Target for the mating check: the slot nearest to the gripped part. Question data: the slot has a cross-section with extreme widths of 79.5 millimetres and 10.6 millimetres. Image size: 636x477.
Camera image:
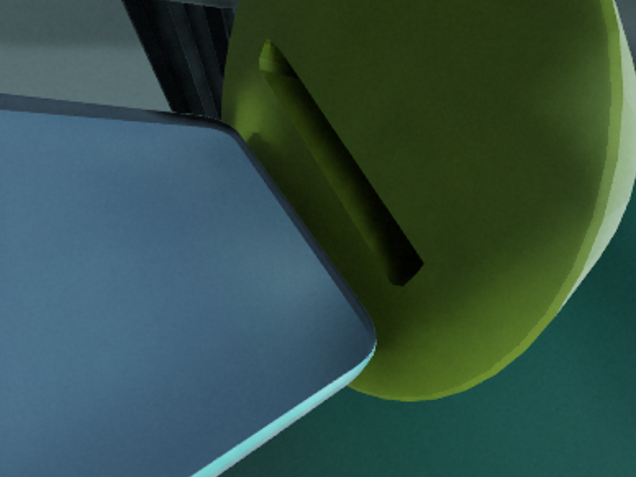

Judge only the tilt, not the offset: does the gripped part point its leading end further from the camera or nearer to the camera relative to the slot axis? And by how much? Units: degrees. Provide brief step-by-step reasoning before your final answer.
If it were straight, the gripped part would be seen about 60° from end-on
It's seen about 59° from end-on
Its tail end leans 60 - 59 = 1° nearer to the camera, so its leading end points further from the camera
Answer: 1 degree further

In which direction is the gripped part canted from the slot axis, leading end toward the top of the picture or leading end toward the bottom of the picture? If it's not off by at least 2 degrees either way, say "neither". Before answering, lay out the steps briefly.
Leading end at [291, 216]
30 mm back along its center line: [123, 239]
If it were straight, that would be at [123, 237]
The difference has a component of 1.7 px toward the bottom of the picture
At about 6.02 px/mm, that's 1.7 / 6.02 = 0.3 mm
Its tail end leans asin(0.3 / 30) = 1° that way, so its leading end points toward the top of the picture
Answer: neither

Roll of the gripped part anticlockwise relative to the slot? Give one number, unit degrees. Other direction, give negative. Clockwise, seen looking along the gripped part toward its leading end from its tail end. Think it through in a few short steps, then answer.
Across its leading end, its midline runs from [232, 133] to [376, 338]
Matched to the slot, that would run from [237, 118] to [365, 350]
So it's rolled about 8° anticlockwise
Answer: 8

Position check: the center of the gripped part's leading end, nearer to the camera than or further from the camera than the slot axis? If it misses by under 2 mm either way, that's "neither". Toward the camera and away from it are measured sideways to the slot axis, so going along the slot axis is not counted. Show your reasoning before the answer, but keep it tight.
Leading end at [291, 216], slot at [323, 143]
Gap along the axis ≈ 7.7 mm
Pushed straight in, it lands at [318, 213]
Its miss has a component of 8.1 px further from the camera
Scale that way ≈ 2.38 px/mm
Offset = 8.1 / 2.38 = 3.4 mm
Answer: further
